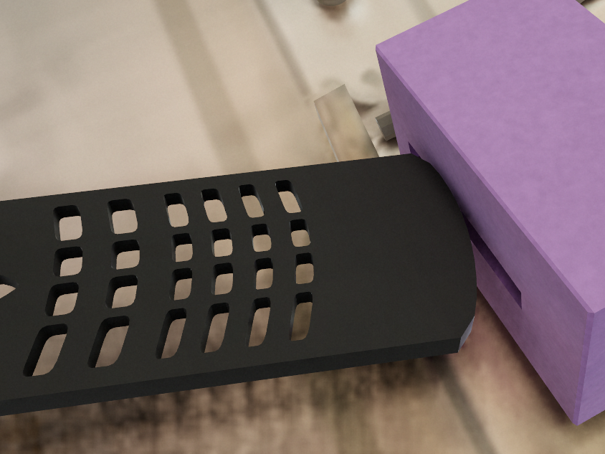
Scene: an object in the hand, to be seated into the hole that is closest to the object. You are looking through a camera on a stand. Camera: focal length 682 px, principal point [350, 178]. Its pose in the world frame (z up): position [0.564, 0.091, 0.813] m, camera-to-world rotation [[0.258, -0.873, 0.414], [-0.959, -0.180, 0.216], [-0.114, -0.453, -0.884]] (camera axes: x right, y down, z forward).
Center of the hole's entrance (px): [460, 217]
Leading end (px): [465, 238]
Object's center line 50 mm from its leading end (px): [238, 267]
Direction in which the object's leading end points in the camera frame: [0.99, -0.12, 0.08]
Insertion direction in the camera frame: [0.89, -0.45, 0.11]
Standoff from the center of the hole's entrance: 3.4 mm
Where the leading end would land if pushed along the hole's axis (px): [479, 231]
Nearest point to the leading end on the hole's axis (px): [447, 224]
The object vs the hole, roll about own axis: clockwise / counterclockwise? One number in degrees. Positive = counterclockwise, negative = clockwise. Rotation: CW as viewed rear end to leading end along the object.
0
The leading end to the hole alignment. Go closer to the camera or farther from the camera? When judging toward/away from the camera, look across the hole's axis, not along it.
Farther
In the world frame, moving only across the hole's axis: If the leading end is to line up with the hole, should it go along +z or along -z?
-z
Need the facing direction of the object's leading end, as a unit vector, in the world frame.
[0.39, -0.91, -0.13]
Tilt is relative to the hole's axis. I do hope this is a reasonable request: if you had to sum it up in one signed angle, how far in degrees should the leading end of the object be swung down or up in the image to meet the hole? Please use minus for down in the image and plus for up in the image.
+20°
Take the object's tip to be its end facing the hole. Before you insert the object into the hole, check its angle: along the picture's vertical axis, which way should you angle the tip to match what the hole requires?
Up
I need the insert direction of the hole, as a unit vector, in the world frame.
[0.67, -0.75, 0.00]
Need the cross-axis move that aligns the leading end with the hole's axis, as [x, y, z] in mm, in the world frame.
[5.7, 5.1, -7.7]
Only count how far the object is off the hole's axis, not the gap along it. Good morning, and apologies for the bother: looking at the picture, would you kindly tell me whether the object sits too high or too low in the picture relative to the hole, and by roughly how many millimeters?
Too low, by 4.7 mm
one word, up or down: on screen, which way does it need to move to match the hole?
up
